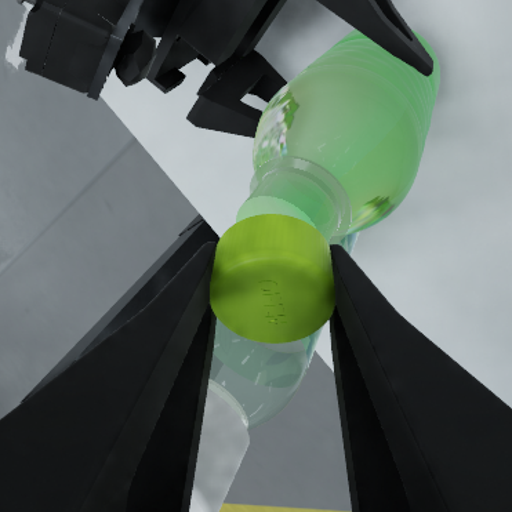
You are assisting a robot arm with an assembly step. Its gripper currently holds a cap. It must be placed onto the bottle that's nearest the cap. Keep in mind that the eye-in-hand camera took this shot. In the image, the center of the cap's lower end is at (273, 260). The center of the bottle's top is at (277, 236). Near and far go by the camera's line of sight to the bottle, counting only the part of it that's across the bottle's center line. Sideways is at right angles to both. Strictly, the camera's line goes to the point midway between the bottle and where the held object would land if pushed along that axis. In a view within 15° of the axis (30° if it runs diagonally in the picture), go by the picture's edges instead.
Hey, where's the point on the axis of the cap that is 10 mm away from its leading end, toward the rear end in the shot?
(272, 291)
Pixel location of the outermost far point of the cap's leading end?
(252, 297)
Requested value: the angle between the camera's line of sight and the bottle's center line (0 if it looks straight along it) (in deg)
46°
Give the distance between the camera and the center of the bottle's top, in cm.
11.5 cm
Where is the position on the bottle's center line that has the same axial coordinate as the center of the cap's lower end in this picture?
(267, 251)
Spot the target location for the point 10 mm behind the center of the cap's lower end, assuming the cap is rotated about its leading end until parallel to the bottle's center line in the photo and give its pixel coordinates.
(256, 287)
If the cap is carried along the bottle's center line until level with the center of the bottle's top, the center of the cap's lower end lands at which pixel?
(282, 245)
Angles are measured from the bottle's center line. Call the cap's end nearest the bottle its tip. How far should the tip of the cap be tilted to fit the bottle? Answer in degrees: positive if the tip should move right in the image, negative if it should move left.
+21°
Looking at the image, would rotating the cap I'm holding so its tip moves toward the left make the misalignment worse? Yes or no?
Yes
